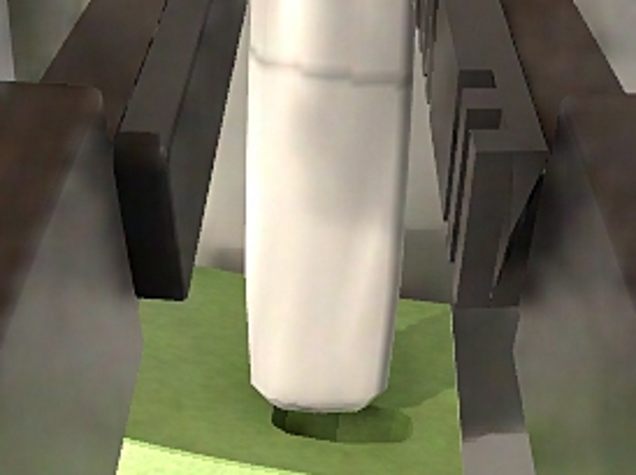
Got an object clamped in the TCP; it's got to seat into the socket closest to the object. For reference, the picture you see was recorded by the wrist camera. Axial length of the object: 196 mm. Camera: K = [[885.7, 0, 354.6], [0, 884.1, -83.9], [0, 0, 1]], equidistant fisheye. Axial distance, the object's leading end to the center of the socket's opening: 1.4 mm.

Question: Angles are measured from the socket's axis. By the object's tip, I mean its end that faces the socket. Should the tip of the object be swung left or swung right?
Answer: It should be swung left.

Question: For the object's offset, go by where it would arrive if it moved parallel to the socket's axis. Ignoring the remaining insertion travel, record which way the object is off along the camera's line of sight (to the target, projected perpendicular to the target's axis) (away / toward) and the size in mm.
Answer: Away, 2 mm

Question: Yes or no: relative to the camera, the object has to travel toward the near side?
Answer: Yes

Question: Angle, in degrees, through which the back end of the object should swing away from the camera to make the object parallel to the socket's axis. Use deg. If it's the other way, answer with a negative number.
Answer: +13

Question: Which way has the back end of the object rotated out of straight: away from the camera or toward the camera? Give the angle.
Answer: Toward the camera, 13°
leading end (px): (318, 403)
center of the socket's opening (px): (343, 421)
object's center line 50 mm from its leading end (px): (332, 115)
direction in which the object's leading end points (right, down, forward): [-0.05, 0.96, 0.27]
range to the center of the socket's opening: 13.6 cm
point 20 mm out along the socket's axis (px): (362, 308)
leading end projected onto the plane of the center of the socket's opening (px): (317, 410)
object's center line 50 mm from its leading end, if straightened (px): (365, 86)
